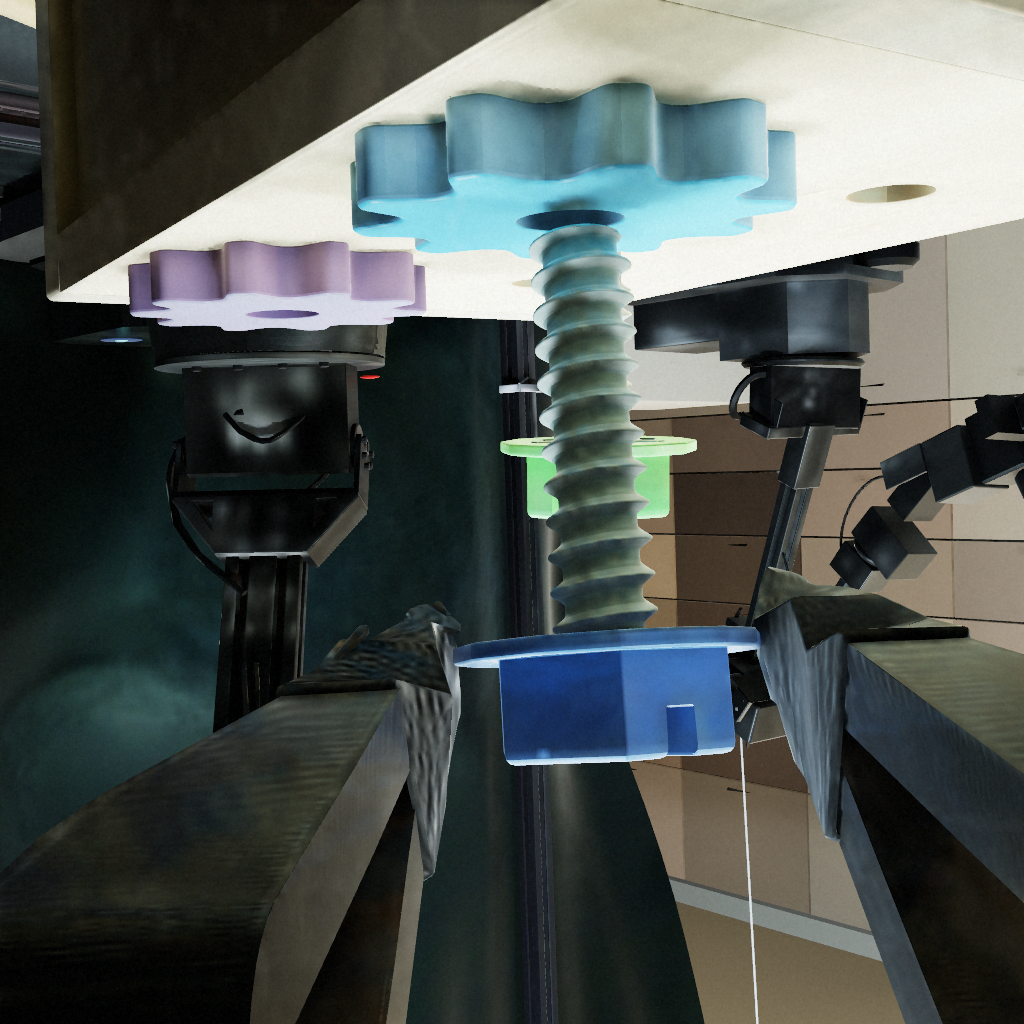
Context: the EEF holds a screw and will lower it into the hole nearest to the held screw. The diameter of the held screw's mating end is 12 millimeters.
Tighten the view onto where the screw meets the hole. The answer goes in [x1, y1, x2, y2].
[340, 170, 890, 720]
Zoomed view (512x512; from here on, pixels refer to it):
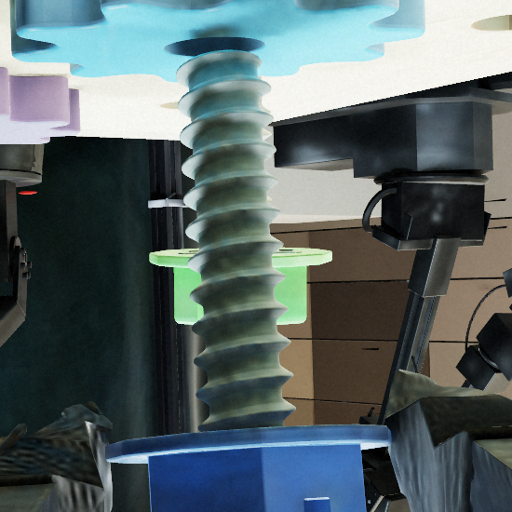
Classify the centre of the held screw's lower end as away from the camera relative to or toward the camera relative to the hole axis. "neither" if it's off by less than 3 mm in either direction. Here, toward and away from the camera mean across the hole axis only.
toward
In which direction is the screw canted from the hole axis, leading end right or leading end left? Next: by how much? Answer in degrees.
left, 2°
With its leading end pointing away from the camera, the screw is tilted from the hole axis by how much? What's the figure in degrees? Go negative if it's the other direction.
11
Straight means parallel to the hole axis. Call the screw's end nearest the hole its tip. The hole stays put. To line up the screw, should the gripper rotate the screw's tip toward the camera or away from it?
Rotate the tip 11° toward the camera.
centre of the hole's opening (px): (214, 47)
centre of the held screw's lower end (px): (218, 62)
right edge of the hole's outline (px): (264, 45)
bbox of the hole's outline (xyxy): [163, 37, 264, 57]
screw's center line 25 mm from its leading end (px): (231, 257)
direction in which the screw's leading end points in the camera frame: [-0.06, -0.99, 0.16]
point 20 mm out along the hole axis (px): (219, 200)
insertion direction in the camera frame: [-0.03, -1.00, -0.04]
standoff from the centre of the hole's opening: 3.3 mm
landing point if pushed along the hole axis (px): (217, 36)
